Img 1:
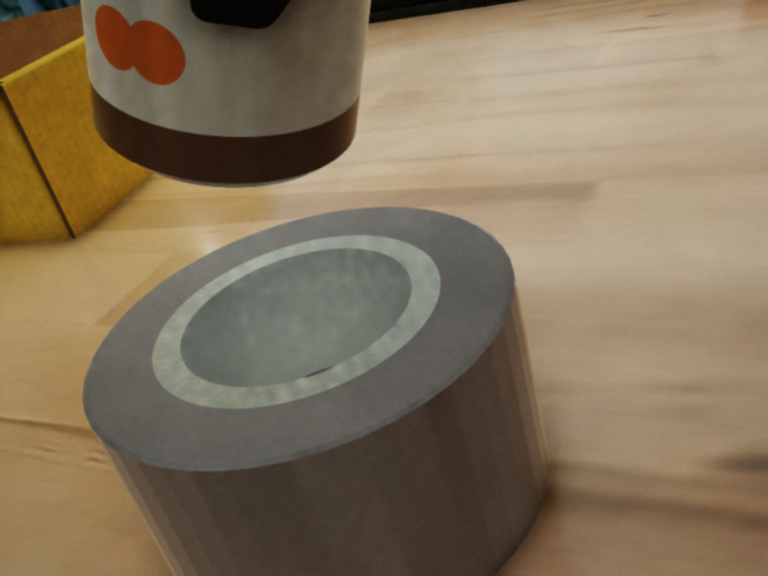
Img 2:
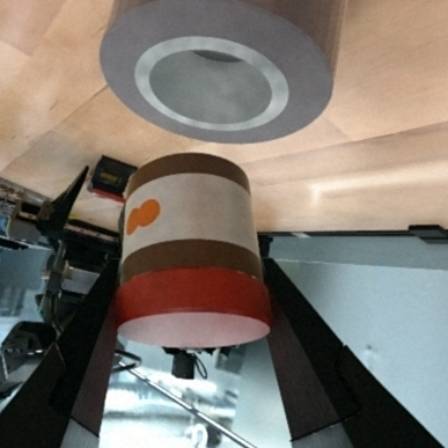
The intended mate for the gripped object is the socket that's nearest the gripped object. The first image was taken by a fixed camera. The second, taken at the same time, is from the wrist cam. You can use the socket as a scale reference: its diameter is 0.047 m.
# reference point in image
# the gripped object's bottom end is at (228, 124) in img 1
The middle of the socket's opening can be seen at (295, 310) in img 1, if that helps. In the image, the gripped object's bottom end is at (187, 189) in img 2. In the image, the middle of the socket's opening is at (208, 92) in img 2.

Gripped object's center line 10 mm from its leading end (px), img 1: (228, 70)
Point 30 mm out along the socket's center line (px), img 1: (245, 172)
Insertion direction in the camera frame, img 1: [0.24, 0.83, 0.50]
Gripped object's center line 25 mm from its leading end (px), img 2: (189, 250)
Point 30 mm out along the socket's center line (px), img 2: (191, 165)
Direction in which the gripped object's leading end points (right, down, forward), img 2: [0.02, -0.88, 0.48]
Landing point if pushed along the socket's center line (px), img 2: (209, 92)
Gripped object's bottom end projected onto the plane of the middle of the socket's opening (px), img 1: (295, 310)
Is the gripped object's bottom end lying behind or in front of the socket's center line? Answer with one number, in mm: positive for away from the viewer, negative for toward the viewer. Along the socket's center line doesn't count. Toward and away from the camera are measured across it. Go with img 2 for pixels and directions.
0.0
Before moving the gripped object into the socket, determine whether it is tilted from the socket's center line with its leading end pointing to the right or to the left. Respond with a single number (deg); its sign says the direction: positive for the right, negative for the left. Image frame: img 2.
-12
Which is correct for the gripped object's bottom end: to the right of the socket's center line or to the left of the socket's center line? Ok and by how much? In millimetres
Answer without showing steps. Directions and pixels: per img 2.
0.3 mm right
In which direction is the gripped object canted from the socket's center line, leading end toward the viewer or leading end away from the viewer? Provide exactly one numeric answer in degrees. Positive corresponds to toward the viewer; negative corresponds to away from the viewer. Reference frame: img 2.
-19
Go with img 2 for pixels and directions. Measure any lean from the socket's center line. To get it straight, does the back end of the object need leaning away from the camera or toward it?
Away from the camera
